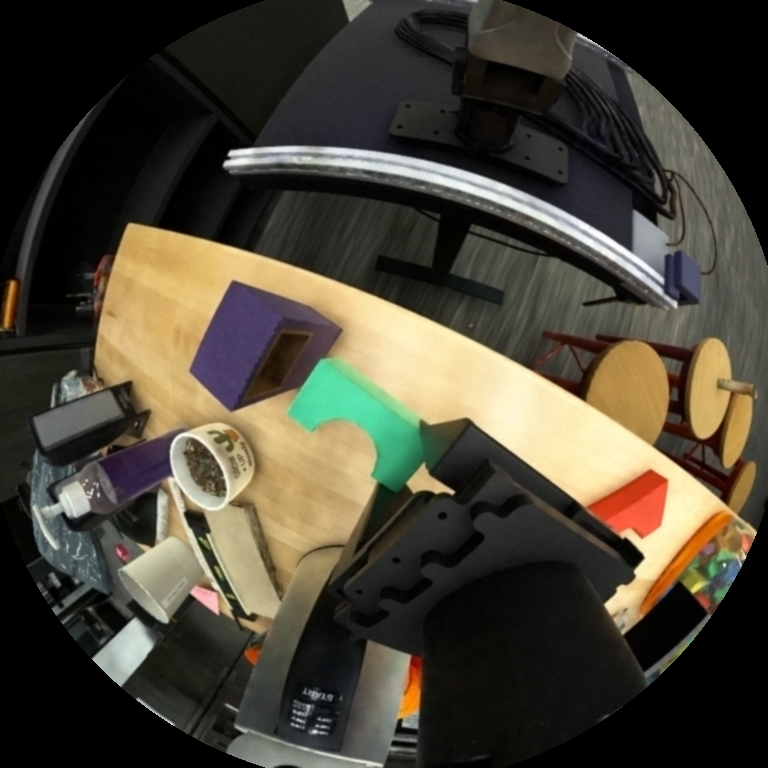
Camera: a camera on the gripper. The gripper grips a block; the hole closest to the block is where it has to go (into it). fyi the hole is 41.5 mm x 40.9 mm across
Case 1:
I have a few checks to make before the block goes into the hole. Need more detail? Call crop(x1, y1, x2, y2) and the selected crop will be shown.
crop(190, 230, 460, 500)
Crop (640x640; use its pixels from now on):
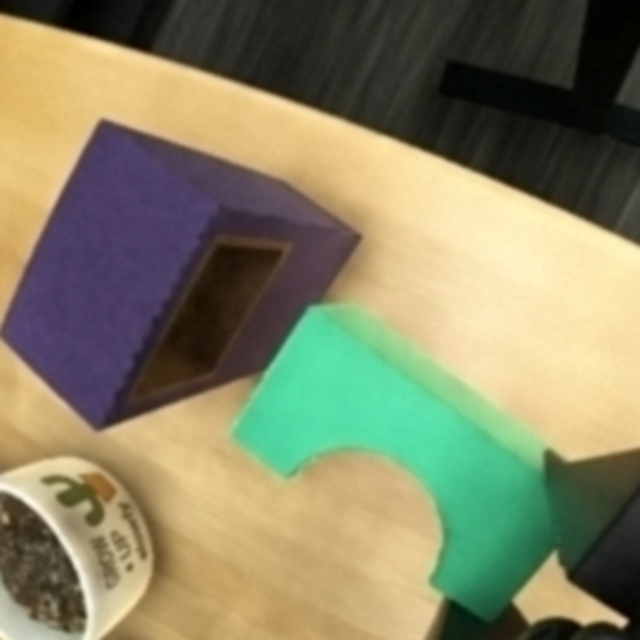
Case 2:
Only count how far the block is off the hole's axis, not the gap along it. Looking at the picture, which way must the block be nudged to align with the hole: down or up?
Down
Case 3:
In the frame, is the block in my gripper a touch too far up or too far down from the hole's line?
up
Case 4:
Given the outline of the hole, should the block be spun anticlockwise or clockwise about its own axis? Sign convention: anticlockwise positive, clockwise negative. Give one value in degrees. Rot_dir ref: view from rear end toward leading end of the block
+1
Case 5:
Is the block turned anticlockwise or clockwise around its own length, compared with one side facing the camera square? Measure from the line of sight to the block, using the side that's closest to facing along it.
anticlockwise
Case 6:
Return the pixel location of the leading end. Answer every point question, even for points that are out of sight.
[294, 363]
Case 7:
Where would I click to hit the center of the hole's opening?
[213, 317]
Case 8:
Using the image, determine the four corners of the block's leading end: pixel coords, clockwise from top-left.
[310, 303], [354, 301], [283, 408], [227, 435]
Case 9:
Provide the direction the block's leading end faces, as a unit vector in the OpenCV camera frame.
[-0.81, -0.59, 0.02]
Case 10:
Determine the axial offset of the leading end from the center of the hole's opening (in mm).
23.2 mm
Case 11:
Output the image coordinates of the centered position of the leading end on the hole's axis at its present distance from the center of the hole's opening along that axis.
[283, 372]
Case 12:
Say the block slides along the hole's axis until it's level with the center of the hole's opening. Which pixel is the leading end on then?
[225, 309]
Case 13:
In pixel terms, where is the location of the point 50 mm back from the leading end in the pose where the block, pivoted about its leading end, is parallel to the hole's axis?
[457, 483]
